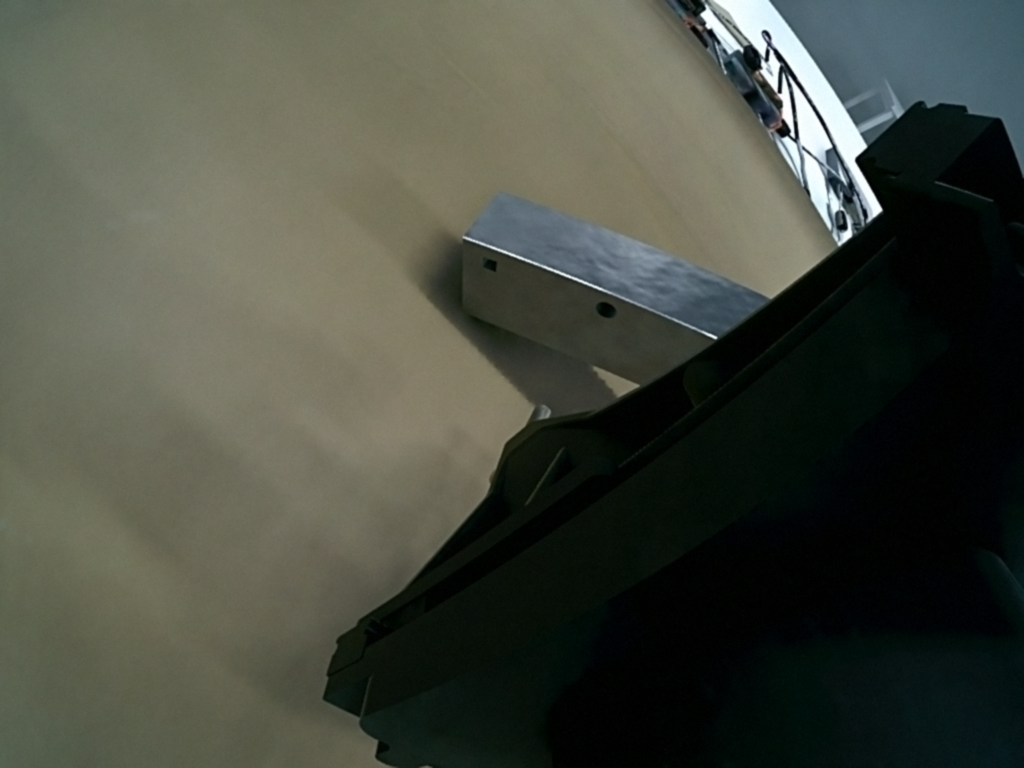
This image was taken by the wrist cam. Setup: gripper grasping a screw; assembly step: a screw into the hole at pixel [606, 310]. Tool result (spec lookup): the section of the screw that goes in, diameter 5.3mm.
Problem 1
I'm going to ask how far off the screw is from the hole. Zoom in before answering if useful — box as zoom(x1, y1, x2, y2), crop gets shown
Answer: zoom(510, 250, 710, 450)
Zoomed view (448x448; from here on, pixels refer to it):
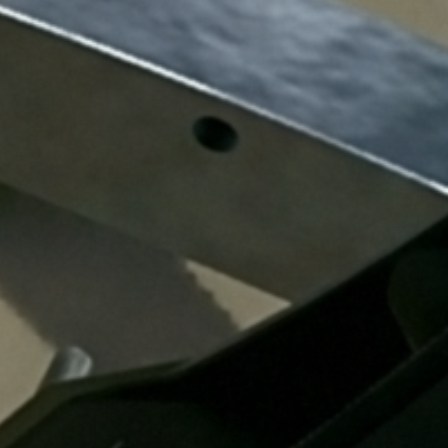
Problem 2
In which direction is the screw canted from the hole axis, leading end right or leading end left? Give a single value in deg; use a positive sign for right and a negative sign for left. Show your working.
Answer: Leading end at [76, 355]
10 mm back along its center line: [45, 415]
If it were straight, that would be at [46, 416]
The difference has a component of 1.6 px left
At about 7.69 px/mm, that's 1.6 / 7.69 = 0.2 mm
Its tail end leans asin(0.2 / 10) = 1° that way, so its leading end points right
Answer: 1
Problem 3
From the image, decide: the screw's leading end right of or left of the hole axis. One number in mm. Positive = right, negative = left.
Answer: -4.4
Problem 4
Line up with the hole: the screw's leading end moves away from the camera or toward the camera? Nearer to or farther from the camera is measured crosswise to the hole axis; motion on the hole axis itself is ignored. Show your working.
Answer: Leading end at [76, 355], hole at [215, 134]
Gap along the axis ≈ 31.8 mm
Pushed straight in, it lands at [157, 186]
Its miss has a component of 71.0 px away from the camera
Scale that way ≈ 4.45 px/mm
Offset = 71.0 / 4.45 = 16.0 mm
Answer: Toward
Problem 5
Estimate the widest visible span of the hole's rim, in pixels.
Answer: 50 px
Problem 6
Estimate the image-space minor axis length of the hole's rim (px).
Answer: 33 px
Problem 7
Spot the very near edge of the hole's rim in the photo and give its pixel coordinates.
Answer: [222, 119]
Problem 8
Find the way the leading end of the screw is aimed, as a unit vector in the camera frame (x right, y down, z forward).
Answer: [0.43, -0.75, 0.50]
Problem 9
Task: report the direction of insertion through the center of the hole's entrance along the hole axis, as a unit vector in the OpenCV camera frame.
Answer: [0.41, -0.77, 0.50]
